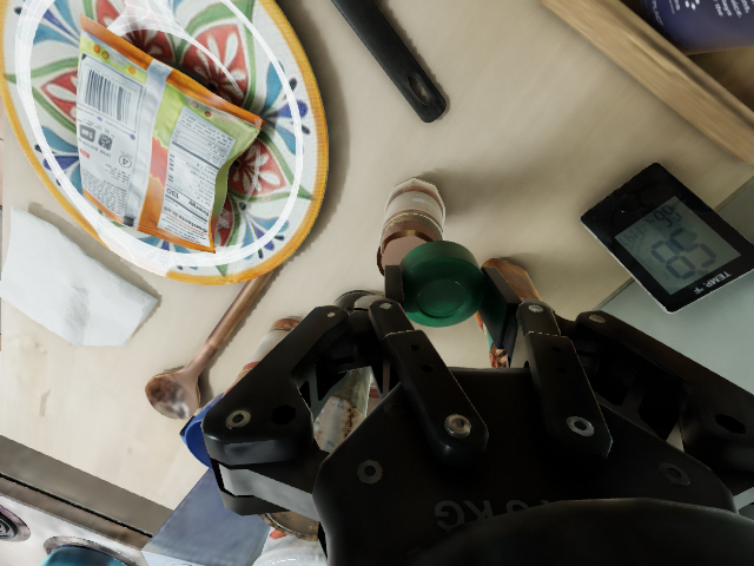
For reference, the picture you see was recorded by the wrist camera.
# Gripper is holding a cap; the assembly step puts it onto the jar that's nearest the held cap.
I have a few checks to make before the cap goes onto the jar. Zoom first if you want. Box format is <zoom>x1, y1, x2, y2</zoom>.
<zoom>350, 150, 530, 330</zoom>
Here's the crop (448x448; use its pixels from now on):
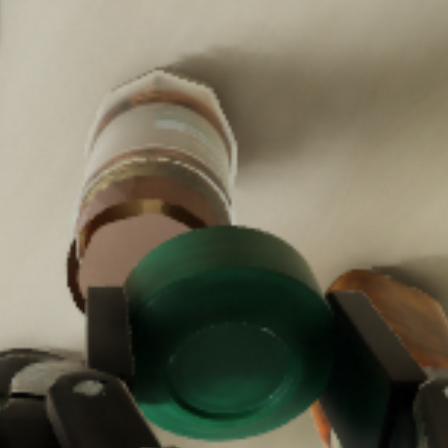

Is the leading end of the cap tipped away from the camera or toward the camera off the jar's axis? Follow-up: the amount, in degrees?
Toward, 8°

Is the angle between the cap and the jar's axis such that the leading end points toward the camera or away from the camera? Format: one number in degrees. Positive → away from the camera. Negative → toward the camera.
-8

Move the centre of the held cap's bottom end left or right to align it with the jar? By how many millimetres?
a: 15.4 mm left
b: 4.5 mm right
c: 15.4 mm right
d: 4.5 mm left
a

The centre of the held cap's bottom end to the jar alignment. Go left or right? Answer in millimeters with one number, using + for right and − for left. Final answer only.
-15.4

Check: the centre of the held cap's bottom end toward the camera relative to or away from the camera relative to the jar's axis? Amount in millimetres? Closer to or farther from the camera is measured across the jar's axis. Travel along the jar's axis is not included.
Toward, 0.9 mm

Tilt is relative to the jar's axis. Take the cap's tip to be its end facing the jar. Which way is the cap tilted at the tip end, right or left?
Left
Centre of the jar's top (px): (144, 276)
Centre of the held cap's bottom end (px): (216, 312)
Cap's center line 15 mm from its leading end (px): (226, 359)
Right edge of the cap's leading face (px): (318, 309)
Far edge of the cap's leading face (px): (210, 388)
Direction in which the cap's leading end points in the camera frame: [0.02, -0.60, 0.80]
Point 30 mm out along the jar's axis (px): (136, 342)
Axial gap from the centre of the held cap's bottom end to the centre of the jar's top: 17.9 mm
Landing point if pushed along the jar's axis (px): (215, 274)
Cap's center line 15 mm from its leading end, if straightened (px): (218, 349)
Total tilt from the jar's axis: 10°
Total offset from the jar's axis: 15.4 mm
